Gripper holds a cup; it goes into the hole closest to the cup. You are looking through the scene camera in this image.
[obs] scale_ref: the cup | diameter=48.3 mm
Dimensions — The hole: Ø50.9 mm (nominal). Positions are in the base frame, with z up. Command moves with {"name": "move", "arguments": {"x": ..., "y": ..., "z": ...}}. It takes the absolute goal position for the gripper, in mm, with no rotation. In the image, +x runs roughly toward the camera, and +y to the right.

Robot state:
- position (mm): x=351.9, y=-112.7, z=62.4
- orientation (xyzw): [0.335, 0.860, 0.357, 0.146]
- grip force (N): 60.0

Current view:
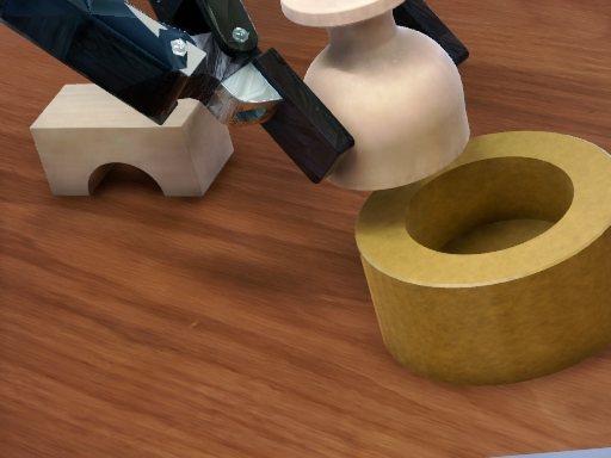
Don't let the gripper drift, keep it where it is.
{"name": "move", "arguments": {"x": 351.9, "y": -112.7, "z": 62.4}}

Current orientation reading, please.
[0.335, 0.860, 0.357, 0.146]
